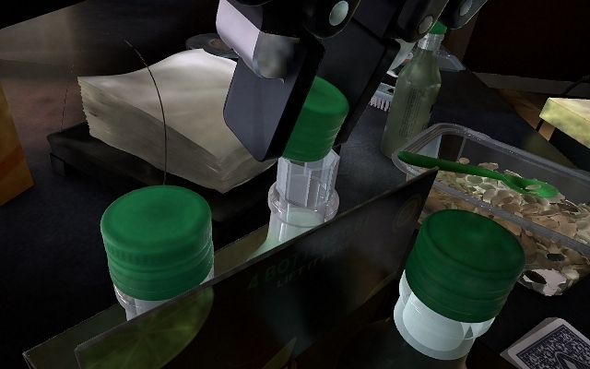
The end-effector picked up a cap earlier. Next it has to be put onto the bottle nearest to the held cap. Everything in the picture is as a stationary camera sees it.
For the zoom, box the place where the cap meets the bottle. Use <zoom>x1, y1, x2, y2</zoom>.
<zoom>220, 50, 380, 210</zoom>
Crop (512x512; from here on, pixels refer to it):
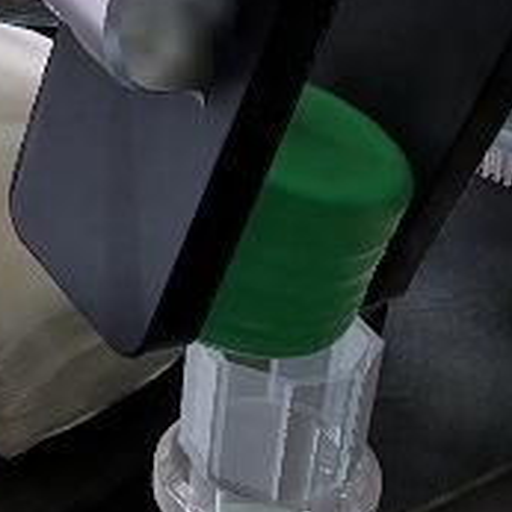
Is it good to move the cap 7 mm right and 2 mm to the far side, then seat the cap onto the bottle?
No. Swing the cap's rear end 14° left and 6° to the far side, pivoting on its bottom. Then make that move, and slide it straight on.
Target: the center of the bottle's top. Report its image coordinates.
(285, 335)
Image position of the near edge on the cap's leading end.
(211, 357)
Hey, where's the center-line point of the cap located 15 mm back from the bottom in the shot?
(280, 156)
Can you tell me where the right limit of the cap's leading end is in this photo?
(344, 324)
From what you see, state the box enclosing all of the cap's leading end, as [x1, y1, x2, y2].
[104, 210, 343, 369]
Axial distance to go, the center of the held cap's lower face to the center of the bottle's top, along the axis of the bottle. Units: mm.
6 mm
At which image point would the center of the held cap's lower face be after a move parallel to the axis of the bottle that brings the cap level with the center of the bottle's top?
(221, 336)
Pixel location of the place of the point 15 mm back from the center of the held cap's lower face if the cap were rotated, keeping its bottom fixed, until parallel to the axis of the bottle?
(241, 140)
